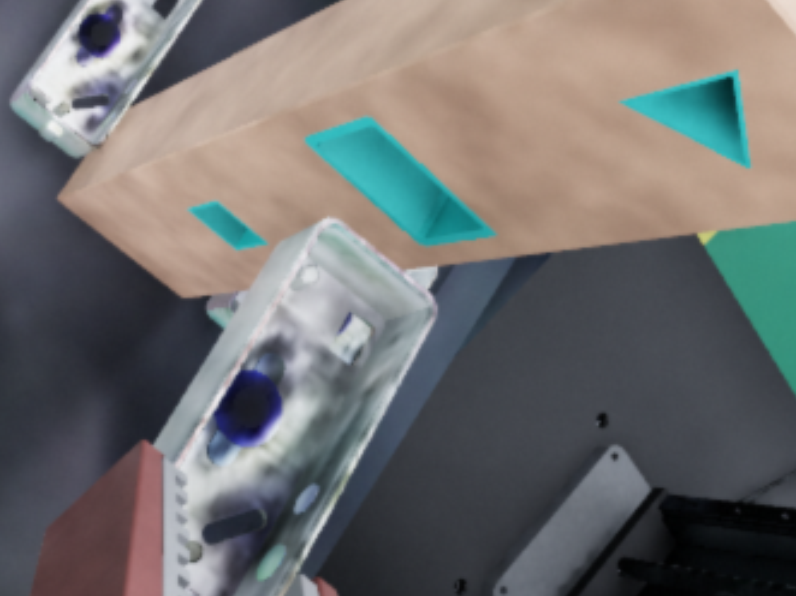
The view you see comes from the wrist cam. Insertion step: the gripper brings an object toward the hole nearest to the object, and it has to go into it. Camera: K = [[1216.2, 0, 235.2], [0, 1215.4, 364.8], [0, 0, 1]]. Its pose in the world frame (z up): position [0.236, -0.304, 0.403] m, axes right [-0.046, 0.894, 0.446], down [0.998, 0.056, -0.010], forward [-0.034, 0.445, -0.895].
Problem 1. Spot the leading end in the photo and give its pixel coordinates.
[365, 262]
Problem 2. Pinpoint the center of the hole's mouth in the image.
[397, 186]
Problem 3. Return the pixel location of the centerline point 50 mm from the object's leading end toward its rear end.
[198, 549]
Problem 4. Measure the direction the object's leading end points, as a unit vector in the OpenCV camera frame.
[0.49, -0.80, 0.34]
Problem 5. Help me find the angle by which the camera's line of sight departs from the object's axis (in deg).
63 degrees
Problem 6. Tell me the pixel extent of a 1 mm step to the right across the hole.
6.1
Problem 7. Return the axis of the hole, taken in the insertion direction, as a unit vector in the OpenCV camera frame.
[0.50, -0.82, 0.26]
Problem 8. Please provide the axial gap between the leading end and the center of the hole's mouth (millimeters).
20.2 mm
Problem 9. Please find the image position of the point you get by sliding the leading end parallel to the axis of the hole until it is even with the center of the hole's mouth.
[428, 156]
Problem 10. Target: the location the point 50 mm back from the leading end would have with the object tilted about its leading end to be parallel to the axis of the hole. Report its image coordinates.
[193, 551]
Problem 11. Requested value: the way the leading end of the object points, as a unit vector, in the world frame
[-0.84, 0.54, -0.08]
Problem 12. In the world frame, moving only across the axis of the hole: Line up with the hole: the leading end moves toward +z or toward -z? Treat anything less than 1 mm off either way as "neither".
-z
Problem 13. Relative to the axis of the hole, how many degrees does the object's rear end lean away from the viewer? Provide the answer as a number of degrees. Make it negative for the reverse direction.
-5
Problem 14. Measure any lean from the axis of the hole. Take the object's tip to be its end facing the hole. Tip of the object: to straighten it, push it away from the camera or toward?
Toward
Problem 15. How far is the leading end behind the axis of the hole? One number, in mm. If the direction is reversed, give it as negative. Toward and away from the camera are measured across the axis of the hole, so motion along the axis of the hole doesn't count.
-14.1
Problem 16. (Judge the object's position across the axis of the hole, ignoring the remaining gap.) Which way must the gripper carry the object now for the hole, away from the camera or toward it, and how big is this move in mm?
Away from the camera, 14.1 mm.
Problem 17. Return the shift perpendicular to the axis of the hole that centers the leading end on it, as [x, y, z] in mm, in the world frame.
[2.2, 3.6, -13.6]
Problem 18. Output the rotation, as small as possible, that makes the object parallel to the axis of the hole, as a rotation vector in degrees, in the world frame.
[2, 4, 2]
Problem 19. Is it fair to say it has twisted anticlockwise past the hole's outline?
Yes
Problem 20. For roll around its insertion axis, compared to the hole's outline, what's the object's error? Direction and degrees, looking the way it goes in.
Counterclockwise 7°
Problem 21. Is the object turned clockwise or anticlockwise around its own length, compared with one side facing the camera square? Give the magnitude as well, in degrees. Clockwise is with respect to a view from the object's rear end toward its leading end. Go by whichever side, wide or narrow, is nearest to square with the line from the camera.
clockwise, 19 degrees
